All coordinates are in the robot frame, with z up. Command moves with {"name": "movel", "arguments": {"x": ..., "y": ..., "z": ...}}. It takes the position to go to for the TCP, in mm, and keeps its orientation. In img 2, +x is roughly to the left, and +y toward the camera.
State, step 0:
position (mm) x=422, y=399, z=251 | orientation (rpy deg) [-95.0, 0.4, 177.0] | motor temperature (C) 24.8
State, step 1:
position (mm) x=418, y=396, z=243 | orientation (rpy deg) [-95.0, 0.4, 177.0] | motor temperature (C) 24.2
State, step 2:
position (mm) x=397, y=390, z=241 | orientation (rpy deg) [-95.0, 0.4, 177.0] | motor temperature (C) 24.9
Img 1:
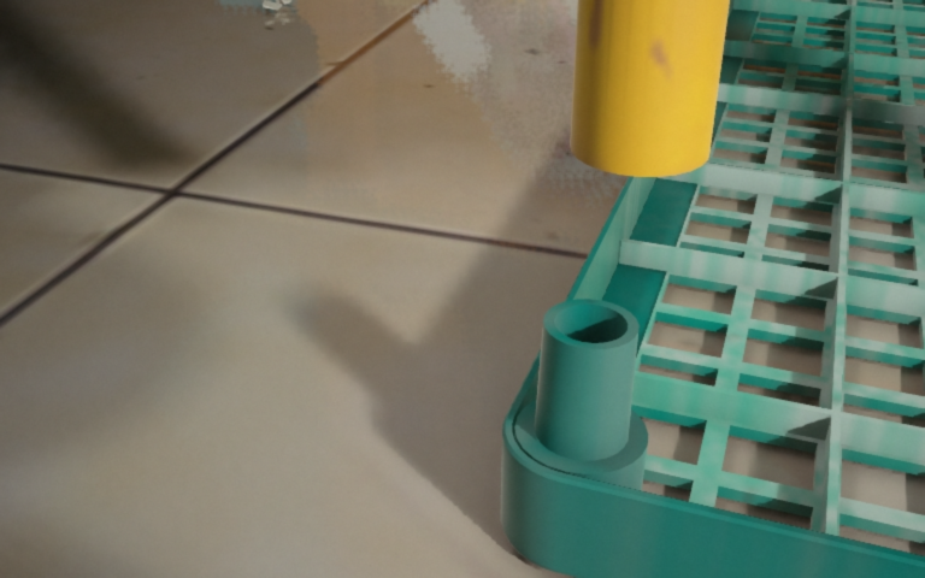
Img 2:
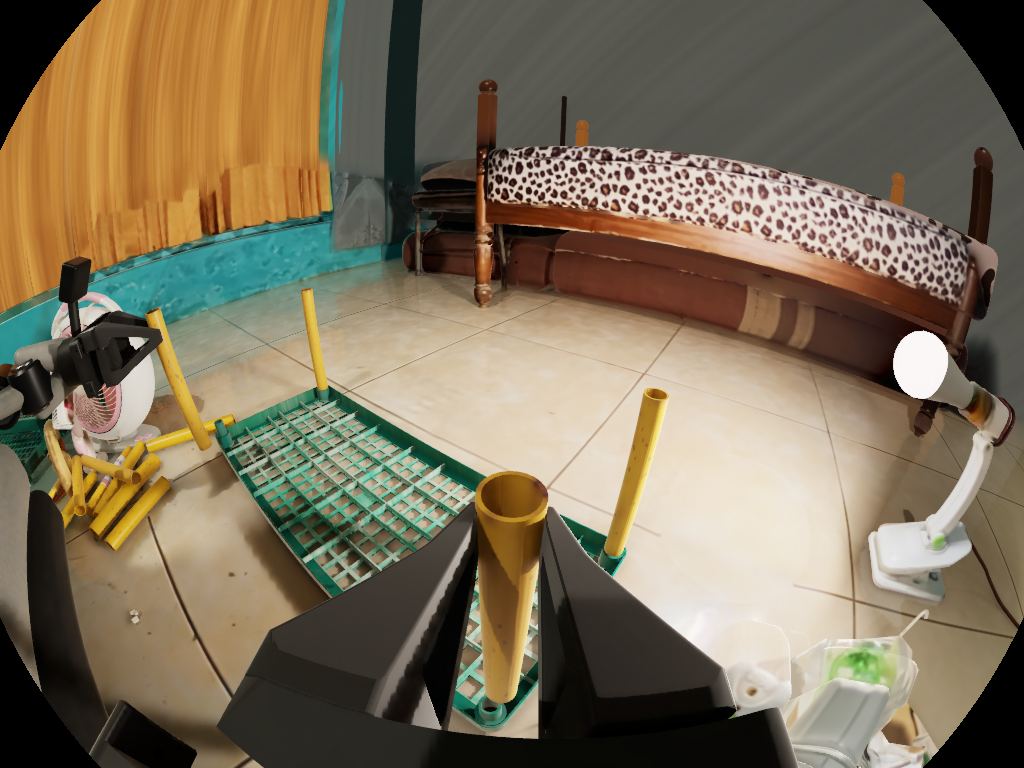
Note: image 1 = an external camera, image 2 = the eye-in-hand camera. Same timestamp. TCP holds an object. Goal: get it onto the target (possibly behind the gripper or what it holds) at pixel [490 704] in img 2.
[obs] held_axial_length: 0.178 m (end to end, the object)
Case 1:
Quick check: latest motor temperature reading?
24.9 C
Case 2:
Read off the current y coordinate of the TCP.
390 mm
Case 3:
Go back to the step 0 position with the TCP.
{"name": "movel", "arguments": {"x": 422, "y": 399, "z": 251}}
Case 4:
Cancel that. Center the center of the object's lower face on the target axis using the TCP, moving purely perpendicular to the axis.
{"name": "movel", "arguments": {"x": 404, "y": 392, "z": 241}}
